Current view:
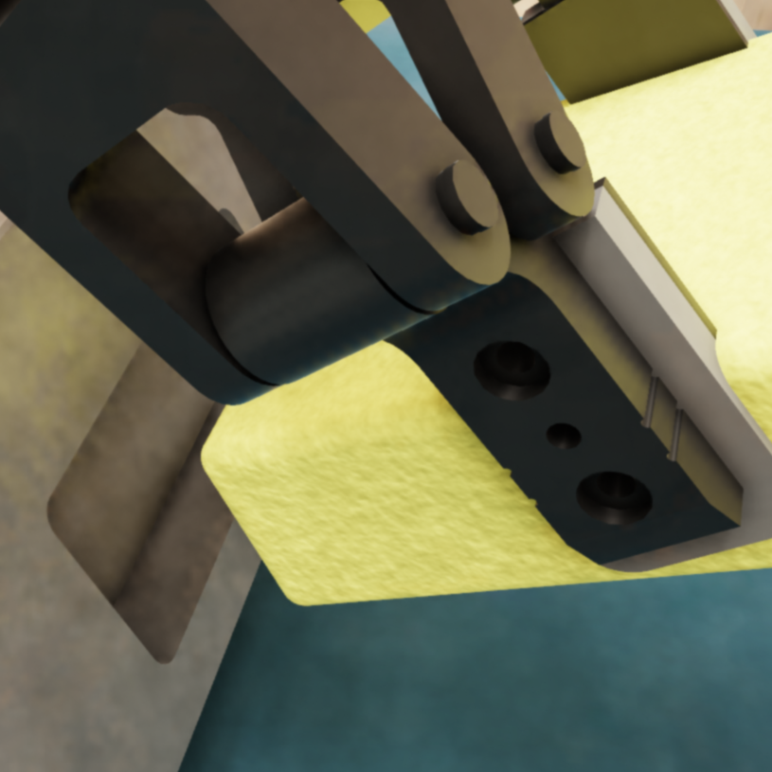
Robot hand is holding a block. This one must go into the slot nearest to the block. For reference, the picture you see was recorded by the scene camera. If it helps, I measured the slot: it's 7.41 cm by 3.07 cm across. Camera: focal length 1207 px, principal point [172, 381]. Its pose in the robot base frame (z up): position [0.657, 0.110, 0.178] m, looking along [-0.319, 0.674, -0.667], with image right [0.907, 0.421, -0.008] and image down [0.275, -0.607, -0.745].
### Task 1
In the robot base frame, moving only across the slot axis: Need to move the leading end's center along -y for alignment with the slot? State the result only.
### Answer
Yes
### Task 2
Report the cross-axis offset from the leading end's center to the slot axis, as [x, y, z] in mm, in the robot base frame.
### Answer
[1.0, -1.7, -1.4]
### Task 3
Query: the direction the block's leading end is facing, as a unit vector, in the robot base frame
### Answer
[-0.85, -0.04, -0.52]
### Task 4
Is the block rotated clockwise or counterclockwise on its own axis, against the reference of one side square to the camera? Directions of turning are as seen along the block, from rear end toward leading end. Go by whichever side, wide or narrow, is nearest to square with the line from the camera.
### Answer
Counterclockwise
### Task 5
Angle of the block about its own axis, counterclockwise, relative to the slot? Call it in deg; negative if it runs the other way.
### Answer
-2
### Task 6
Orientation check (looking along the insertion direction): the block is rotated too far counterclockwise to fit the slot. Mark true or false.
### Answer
False
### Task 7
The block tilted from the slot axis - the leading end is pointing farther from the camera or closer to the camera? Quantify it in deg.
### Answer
Farther, 1 deg
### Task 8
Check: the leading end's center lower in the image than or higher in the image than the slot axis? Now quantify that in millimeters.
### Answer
Higher, 2.3 mm
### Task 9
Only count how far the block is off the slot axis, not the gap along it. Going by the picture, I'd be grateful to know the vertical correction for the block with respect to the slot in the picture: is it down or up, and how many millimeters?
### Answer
Down, 2.3 mm
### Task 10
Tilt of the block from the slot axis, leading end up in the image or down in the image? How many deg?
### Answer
Up, 2 deg
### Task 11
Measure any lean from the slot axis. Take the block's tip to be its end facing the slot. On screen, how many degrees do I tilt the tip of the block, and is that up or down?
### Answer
2°, down
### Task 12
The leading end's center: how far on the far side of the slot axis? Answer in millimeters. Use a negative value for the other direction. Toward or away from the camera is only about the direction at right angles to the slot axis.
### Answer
0.6
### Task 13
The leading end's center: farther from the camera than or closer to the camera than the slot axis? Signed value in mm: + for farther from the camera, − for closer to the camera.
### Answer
0.6
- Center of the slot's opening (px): [198, 412]
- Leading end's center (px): [323, 364]
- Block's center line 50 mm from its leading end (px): [693, 284]
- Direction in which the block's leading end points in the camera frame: [-0.79, 0.18, 0.59]
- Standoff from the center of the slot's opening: 22.1 mm
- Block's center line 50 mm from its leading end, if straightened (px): [692, 270]
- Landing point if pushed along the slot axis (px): [197, 397]
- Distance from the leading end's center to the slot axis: 2.4 mm
